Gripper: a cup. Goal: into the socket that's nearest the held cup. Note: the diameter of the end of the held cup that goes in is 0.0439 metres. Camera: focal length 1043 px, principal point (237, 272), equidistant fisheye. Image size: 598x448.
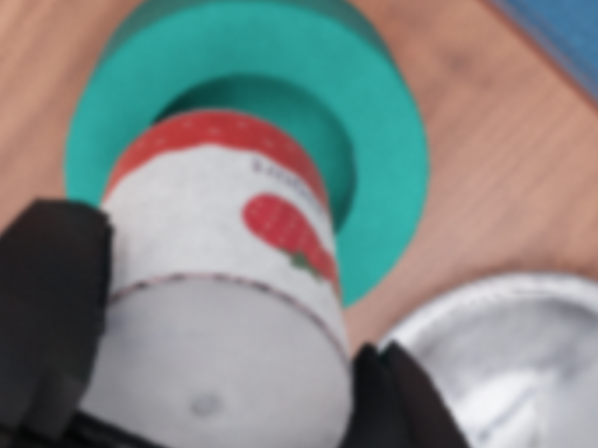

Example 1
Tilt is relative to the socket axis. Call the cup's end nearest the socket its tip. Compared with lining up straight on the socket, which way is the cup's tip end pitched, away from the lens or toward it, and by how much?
Toward the lens, 4°
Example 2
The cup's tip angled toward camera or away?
toward
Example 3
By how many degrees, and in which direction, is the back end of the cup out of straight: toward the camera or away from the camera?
4°, away from the camera
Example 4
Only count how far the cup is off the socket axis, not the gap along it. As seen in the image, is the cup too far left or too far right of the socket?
Too far left
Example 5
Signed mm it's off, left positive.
6 mm
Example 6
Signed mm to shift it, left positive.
-6 mm
